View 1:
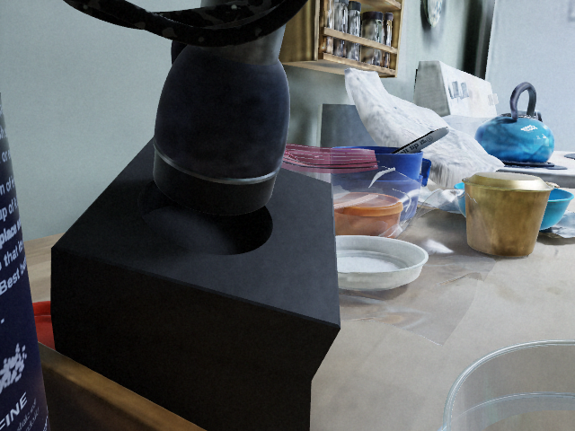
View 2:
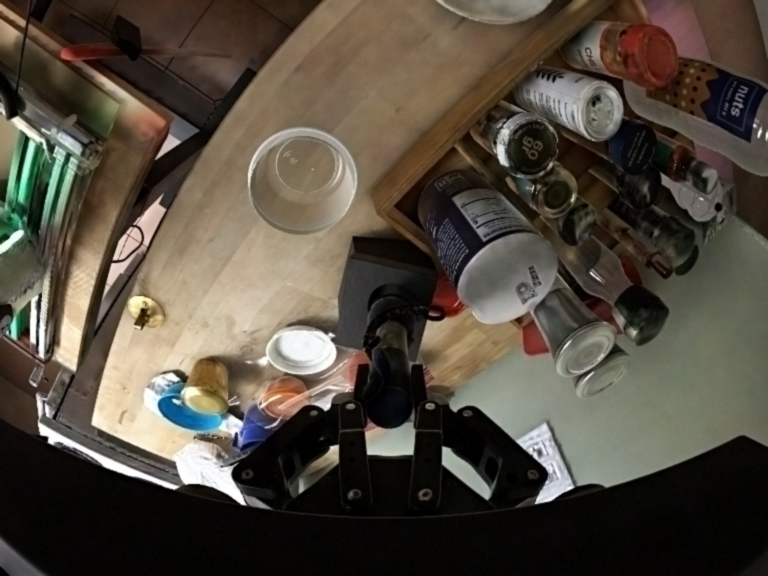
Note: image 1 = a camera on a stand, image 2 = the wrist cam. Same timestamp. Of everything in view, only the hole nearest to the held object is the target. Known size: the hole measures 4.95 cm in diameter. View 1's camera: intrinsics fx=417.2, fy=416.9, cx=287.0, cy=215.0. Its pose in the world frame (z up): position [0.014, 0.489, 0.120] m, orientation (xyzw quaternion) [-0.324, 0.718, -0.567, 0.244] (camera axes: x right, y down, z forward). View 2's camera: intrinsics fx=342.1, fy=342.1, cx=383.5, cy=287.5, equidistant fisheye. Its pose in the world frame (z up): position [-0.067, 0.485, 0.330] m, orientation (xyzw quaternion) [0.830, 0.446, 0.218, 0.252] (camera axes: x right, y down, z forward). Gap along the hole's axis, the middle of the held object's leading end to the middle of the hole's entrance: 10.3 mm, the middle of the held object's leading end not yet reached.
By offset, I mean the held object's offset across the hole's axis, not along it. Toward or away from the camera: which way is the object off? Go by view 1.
Away from the camera
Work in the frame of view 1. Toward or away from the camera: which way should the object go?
Toward the camera
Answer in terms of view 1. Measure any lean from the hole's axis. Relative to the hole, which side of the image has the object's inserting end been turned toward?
Right
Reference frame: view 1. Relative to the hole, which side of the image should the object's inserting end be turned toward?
Left
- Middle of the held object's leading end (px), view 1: (214, 182)
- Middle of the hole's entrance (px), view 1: (208, 209)
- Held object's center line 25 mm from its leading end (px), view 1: (225, 117)
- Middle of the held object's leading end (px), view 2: (392, 314)
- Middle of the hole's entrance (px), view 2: (392, 307)
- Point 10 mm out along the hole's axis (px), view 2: (392, 311)
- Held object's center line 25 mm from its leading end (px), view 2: (391, 324)
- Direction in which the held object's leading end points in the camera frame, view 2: [0.03, -0.29, 0.96]
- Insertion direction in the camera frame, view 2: [0.09, -0.29, 0.95]
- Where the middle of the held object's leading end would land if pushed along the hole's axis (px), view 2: (392, 310)
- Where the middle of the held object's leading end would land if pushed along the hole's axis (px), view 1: (208, 205)
